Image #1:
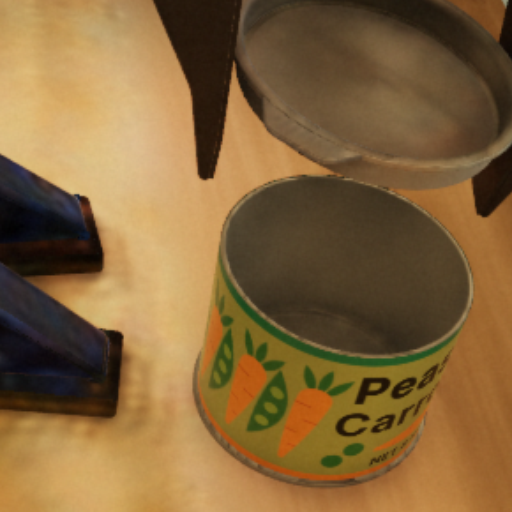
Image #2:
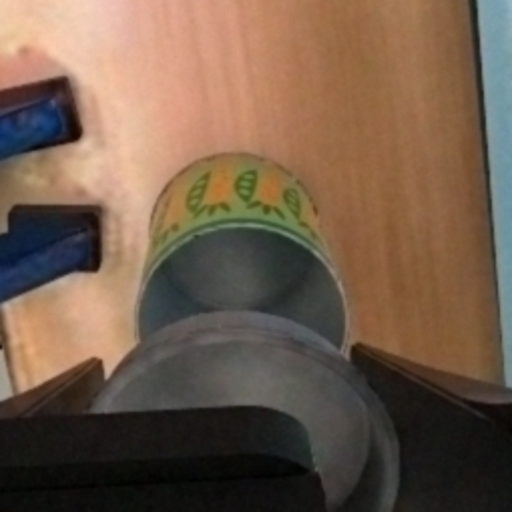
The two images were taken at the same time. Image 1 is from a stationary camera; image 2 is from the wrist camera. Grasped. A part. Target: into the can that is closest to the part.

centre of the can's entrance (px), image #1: (352, 260)
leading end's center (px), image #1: (373, 93)
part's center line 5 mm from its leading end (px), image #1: (379, 75)
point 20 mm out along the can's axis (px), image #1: (370, 201)
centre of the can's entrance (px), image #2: (241, 324)
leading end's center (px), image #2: (233, 432)
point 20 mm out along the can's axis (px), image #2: (245, 375)
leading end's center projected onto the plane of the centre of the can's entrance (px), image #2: (227, 303)
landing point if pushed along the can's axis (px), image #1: (334, 239)
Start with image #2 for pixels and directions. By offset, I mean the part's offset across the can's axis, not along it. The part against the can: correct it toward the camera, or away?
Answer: away
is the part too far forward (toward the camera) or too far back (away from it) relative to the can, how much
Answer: too far forward, 7.1 mm
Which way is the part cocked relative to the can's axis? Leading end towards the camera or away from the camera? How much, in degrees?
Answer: 3 degrees towards
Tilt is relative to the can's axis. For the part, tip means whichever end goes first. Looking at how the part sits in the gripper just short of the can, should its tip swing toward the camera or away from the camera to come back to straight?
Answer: Its tip should swing 3° away from the camera.
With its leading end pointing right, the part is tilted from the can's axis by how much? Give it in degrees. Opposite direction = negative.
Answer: -1
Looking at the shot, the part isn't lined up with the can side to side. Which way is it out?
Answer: Left
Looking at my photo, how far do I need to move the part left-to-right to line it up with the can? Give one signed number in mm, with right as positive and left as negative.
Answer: +3.7 mm
